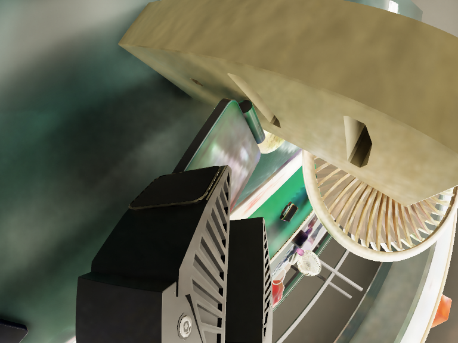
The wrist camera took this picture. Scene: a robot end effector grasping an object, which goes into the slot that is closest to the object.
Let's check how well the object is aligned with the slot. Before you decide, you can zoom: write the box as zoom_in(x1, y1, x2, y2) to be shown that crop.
zoom_in(170, 50, 340, 220)
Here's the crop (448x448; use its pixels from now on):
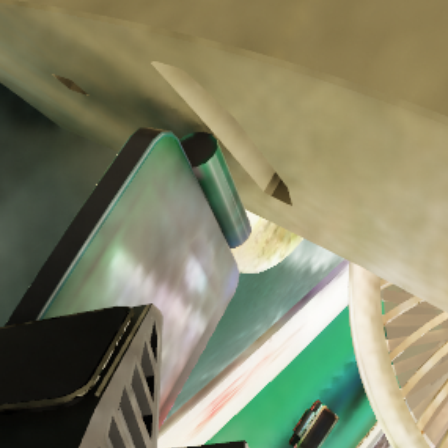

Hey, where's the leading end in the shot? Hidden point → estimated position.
[224, 177]

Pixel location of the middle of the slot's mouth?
[240, 146]

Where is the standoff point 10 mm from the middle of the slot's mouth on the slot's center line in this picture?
[211, 193]

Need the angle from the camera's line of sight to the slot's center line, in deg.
76

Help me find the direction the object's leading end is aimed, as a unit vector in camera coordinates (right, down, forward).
[0.49, -0.84, 0.25]

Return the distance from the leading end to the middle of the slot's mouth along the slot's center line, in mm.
3.8

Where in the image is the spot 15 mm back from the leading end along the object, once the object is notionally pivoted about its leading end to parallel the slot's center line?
[185, 242]

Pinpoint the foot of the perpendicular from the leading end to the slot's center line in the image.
[229, 164]

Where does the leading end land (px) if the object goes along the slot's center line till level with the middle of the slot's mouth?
[234, 161]

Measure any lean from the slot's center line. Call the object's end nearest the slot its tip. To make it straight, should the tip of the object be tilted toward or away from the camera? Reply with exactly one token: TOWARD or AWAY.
TOWARD

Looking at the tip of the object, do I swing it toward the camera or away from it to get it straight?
Toward

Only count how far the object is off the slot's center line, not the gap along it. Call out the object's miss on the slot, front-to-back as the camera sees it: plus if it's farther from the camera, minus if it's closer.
+12.7 mm

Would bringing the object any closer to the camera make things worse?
No
